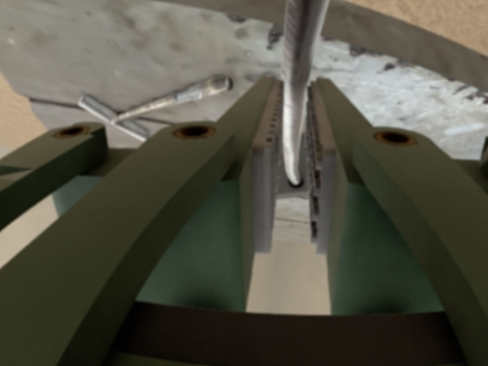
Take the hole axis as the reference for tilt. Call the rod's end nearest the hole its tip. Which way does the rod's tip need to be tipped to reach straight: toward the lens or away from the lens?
Toward the lens, by 10°.
